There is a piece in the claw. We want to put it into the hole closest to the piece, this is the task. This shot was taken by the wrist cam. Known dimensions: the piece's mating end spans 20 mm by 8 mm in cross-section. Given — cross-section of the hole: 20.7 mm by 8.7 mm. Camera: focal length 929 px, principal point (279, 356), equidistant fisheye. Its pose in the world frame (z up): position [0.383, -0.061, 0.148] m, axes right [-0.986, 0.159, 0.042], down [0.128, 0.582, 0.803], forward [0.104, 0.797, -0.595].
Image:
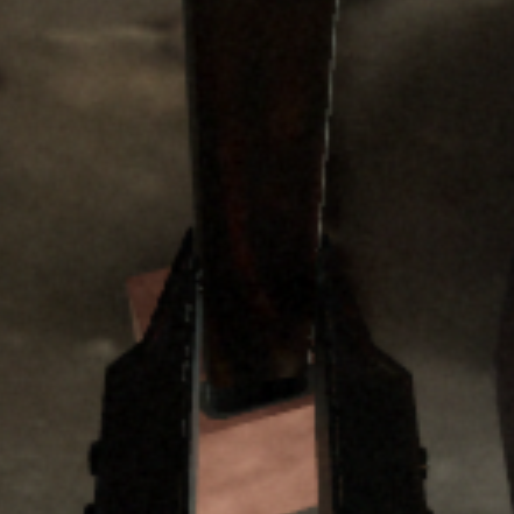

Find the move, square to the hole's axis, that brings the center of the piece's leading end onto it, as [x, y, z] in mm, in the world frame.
[-0.3, 0.0, -4.2]
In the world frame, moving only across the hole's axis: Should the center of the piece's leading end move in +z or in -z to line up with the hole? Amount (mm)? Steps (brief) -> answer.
Move right ≈ 0.2 mm, along [-0.98, 0.17, 0.02]
Move away from the camera ≈ 4.2 mm, along [-0.02, 0.00, -1.00]
z: 0.2 × 0.02 + 4.2 × -1.0 = -4.2 mm
So: 4.2 mm -z
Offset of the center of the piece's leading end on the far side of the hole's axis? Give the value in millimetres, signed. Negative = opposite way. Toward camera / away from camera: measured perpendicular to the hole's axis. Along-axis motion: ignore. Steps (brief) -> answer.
Leading end at (256, 365), hole at (257, 387)
Gap along the axis ≈ 13.3 mm
Pushed straight in, it lands at (257, 404)
Its miss has a component of 17.5 px towards the camera
Scale that way ≈ 4.14 px/mm
Offset = 17.5 / 4.14 = 4.2 mm
So: -4.2
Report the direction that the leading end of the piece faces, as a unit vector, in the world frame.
[0.19, 0.98, 0.02]
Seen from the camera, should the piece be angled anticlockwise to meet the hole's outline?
Yes
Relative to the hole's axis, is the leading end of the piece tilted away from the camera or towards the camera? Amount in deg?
1° towards
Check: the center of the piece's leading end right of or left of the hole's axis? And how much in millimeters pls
0.2 mm left
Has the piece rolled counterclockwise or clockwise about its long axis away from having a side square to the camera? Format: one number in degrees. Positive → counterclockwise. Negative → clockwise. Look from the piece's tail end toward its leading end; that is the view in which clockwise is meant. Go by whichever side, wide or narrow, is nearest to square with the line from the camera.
+12
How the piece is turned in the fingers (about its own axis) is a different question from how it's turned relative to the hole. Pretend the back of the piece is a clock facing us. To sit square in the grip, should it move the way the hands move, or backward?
It should move the way the hands move, 11°.
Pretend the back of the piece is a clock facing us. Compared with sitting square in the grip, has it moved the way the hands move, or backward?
It has moved backward, 11°.
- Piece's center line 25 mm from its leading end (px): (257, 274)
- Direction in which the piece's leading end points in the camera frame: [-0.03, 0.61, 0.79]
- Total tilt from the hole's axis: 1°
